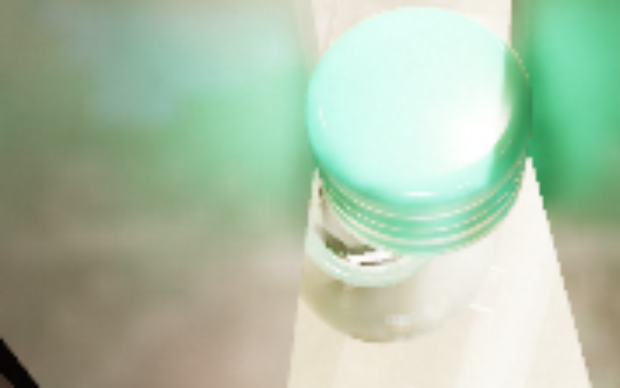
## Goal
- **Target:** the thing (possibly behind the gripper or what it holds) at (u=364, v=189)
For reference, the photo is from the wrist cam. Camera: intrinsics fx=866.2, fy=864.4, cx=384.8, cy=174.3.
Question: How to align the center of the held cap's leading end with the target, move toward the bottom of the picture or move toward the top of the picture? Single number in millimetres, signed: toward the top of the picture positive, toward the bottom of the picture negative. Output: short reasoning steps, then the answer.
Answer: Lower end at x=421, y=162, target at x=364, y=189
Gap along the axis ≈ 18.4 mm
Pushed straight on, it lands at x=422, y=184
Its miss has a component of 4.3 px toward the top of the picture
Scale that way ≈ 6.76 px/mm
Offset = 4.3 / 6.76 = 0.6 mm
Final answer: -0.6

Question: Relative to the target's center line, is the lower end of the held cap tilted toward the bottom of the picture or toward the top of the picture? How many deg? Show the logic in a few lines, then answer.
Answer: Lower end at x=421, y=162
10 mm back along its center line: x=419, y=123
If it were straight, that would be at x=420, y=146
The difference has a component of 24.3 px toward the top of the picture
At about 8.57 px/mm, that's 24.3 / 8.57 = 2.8 mm
Its top leans asin(2.8 / 10) = 16° that way, so its lower end points toward the bottom of the picture
Final answer: Down, 16°

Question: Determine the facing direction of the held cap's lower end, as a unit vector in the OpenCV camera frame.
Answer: [0.06, 0.44, 0.90]

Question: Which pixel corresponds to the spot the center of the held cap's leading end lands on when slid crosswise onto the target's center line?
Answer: x=354, y=167
